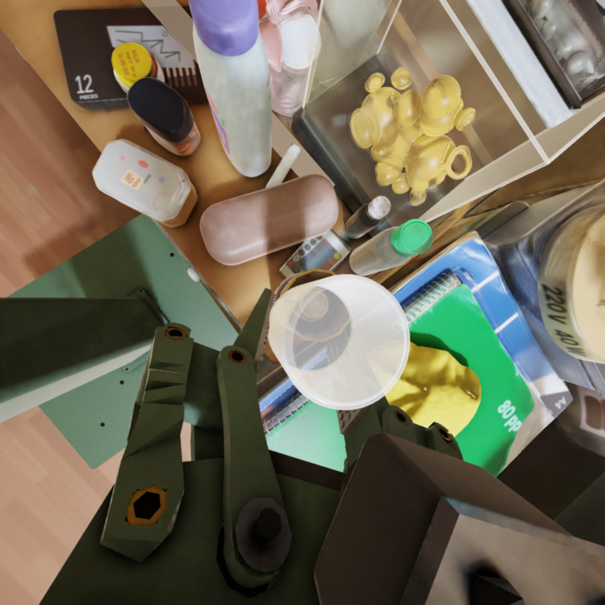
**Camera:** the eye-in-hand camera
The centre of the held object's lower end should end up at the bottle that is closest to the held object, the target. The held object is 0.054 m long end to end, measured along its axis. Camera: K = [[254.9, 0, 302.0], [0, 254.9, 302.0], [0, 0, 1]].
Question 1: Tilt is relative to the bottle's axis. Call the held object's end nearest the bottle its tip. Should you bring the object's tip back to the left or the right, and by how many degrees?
The right, 5°

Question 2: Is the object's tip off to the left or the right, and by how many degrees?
The left, 5°

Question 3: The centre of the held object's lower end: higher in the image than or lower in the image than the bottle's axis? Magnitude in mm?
Lower, 12 mm

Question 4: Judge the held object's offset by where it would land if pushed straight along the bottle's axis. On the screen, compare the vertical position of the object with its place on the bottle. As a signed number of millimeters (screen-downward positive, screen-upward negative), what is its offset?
+12 mm
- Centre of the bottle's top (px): (318, 305)
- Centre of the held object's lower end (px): (311, 327)
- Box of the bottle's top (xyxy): [281, 268, 353, 341]
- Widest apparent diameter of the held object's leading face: 89 px
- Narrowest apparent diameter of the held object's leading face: 85 px
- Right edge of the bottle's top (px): (353, 305)
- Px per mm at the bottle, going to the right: 1.8
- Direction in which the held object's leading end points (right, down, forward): [-0.21, 0.00, 0.98]
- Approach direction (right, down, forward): [-0.13, -0.02, 0.99]
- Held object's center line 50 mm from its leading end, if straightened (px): (335, 345)
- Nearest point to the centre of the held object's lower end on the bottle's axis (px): (319, 305)
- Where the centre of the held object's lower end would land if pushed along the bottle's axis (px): (310, 326)
